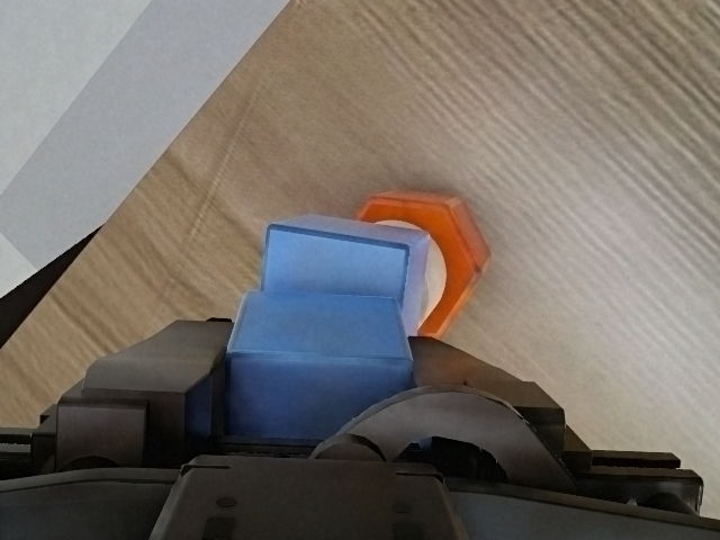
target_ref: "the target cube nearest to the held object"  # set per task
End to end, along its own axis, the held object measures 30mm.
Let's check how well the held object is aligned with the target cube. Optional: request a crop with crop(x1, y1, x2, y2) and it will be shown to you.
crop(120, 100, 560, 540)
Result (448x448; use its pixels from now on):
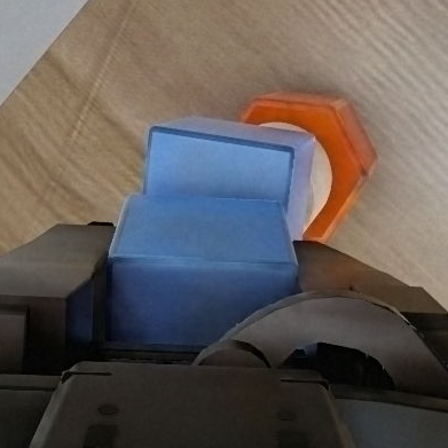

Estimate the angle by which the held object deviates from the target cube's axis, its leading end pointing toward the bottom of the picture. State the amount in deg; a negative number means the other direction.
-9

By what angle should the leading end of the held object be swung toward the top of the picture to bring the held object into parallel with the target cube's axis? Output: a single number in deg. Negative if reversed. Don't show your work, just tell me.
-9

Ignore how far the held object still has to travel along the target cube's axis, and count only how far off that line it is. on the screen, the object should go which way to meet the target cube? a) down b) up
b

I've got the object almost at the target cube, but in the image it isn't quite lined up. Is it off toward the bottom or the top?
bottom

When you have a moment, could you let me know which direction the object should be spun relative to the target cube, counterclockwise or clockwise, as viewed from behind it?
Clockwise

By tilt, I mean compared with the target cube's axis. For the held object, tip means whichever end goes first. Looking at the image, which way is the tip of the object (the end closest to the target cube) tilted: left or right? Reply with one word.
left

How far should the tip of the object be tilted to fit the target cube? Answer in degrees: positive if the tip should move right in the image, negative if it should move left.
+15°
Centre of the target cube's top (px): (212, 207)
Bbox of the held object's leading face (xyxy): [121, 191, 283, 341]
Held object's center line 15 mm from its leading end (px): (199, 304)
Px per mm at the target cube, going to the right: 5.0
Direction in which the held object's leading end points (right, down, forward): [-0.04, -0.29, 0.96]
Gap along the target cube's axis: 7 mm
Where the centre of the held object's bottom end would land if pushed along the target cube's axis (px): (210, 259)
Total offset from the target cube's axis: 11 mm
